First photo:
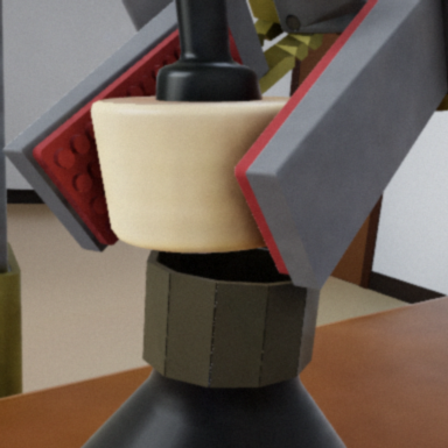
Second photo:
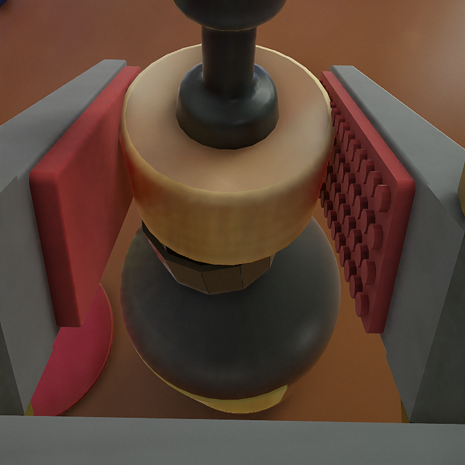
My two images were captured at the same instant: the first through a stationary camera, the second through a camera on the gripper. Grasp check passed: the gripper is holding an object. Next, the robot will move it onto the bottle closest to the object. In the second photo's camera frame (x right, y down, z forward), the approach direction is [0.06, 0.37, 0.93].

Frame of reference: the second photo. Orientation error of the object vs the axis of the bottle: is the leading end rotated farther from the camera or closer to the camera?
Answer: closer
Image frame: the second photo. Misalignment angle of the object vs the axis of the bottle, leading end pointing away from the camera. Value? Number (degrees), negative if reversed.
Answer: -9
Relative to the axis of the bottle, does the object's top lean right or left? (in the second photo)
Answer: right
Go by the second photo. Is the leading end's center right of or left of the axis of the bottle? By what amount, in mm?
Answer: right, 3.9 mm
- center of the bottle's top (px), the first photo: (238, 261)
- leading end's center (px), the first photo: (222, 224)
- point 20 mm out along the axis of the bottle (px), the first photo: (247, 153)
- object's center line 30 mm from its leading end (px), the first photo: (205, 49)
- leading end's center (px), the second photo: (226, 188)
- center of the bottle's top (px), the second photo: (210, 202)
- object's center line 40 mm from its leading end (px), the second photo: (229, 16)
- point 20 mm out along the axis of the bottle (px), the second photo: (199, 156)
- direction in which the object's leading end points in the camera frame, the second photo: [-0.02, 0.52, 0.85]
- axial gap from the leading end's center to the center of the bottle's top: 6.5 mm
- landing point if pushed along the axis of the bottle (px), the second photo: (228, 201)
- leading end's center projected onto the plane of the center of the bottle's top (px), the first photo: (220, 257)
